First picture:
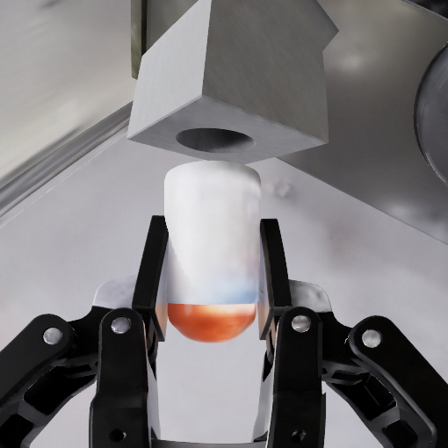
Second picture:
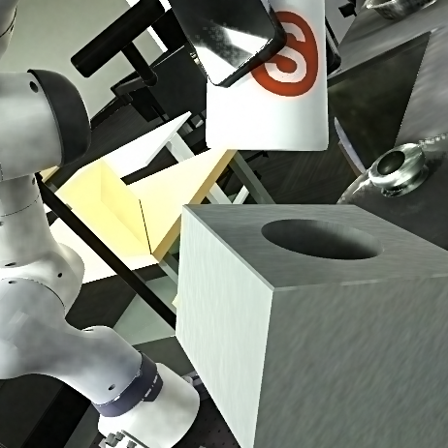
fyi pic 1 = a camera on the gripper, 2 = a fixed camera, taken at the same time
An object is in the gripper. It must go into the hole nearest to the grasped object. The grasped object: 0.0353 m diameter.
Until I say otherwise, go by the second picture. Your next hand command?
Tilt the object's rear end 7 degrees to the right and 8 degrees nearer to the camera, pivoting on its leading end. Shift the object 19.3 mm to the right and 9.7 mm nearer to the camera. Then slide it straight in.
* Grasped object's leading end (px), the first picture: (212, 178)
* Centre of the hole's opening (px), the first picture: (215, 142)
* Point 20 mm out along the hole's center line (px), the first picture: (211, 185)
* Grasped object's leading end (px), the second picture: (267, 149)
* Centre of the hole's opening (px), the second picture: (322, 237)
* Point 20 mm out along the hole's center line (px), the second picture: (333, 168)
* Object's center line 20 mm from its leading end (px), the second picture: (267, 76)
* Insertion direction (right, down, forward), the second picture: [-0.14, 0.92, 0.37]
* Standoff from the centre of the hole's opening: 21.2 mm
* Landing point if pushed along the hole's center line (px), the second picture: (260, 219)
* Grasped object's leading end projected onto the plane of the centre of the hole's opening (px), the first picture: (217, 125)

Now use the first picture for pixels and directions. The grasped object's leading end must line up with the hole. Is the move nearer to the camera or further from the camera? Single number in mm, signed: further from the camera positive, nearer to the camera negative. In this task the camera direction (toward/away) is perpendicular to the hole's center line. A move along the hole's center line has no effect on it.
+21.6

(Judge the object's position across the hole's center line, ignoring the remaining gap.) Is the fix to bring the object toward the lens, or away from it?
Away from the lens, 21.6 mm.
